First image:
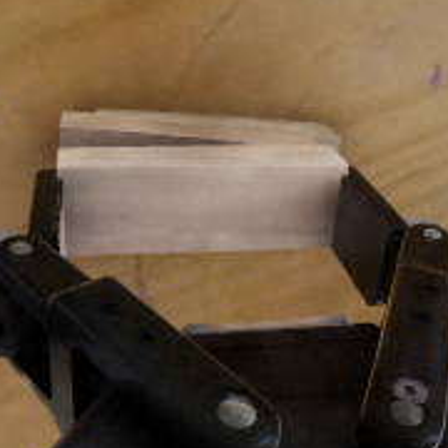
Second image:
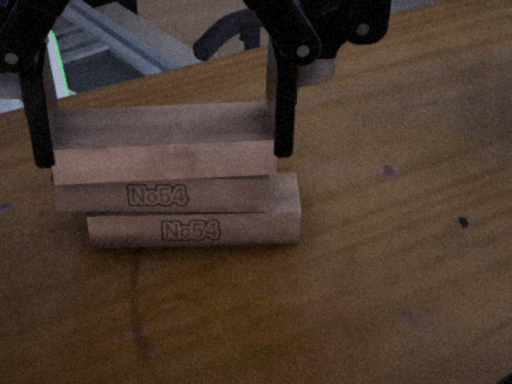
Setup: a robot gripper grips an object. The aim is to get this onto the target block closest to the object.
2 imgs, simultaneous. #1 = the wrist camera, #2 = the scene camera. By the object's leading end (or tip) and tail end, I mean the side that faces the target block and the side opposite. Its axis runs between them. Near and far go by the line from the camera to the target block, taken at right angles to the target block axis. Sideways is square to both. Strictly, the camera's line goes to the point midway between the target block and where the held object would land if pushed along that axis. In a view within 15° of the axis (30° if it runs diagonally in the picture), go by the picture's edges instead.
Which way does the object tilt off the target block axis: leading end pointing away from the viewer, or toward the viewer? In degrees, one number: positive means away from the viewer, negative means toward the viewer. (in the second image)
1.4
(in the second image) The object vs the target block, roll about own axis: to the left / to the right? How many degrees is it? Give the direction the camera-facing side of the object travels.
right, 6.4°
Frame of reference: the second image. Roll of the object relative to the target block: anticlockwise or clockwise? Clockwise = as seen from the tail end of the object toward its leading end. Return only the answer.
anticlockwise
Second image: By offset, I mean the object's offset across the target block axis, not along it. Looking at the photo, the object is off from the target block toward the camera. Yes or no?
Yes
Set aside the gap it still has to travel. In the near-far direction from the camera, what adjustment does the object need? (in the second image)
Move it farther from the camera.
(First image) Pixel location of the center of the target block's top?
(193, 180)
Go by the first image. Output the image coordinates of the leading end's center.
(196, 187)
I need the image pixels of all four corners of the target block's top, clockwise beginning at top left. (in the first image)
(58, 123), (329, 151), (310, 231), (52, 209)
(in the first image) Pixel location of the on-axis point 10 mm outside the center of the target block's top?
(199, 194)
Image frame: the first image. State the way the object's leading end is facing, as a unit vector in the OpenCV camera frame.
[-0.03, -0.46, 0.89]
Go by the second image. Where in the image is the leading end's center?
(166, 159)
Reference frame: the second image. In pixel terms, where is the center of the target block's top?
(163, 158)
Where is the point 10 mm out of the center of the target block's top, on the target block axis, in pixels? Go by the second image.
(161, 134)
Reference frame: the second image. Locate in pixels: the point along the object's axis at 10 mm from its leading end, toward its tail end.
(164, 135)
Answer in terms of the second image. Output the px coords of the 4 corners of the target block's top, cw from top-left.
(63, 138), (271, 139), (271, 179), (48, 178)
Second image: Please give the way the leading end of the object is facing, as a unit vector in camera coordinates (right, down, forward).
[-0.01, 0.79, 0.61]
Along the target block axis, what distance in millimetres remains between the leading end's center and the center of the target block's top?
1 mm
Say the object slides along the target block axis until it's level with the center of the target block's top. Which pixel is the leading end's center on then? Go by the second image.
(166, 160)
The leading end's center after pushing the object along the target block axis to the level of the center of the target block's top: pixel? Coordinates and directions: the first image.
(196, 186)
